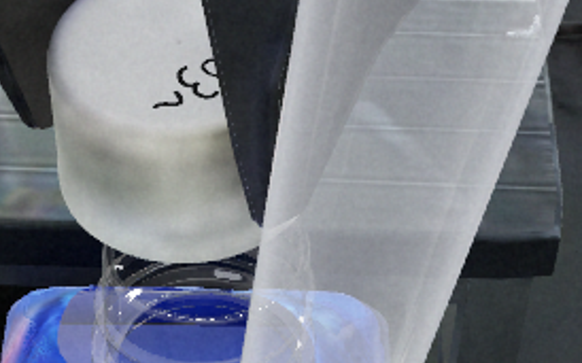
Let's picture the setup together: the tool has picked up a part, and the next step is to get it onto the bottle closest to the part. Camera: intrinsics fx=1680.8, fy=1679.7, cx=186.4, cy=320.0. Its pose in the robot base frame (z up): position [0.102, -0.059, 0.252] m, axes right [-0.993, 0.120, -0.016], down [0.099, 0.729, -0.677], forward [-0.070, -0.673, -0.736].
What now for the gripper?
Tilt the part's rear end 2 deg right and 4 deg farther from the camera, pivoting on its bottom. Shift the part 3 mm right and 1 mm closer to the camera. Then guide it straight on.
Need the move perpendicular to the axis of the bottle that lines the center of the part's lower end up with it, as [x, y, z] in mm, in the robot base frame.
[-2.4, 1.7, 0.0]
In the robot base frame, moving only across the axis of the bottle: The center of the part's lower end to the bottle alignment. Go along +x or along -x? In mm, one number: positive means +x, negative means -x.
-2
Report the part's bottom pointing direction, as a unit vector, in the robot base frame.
[-0.05, -0.06, -1.00]
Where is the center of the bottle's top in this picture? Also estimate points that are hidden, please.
[206, 247]
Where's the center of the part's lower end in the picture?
[189, 166]
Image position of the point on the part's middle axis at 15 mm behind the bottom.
[183, 95]
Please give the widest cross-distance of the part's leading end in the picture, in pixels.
260
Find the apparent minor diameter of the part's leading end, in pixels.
187
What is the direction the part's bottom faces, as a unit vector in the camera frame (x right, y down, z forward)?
[0.06, 0.63, 0.78]
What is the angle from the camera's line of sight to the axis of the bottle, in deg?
45
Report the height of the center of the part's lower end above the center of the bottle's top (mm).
17
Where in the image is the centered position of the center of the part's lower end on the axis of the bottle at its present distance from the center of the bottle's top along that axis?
[205, 171]
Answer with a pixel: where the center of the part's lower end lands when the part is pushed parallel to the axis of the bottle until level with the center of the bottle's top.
[190, 242]
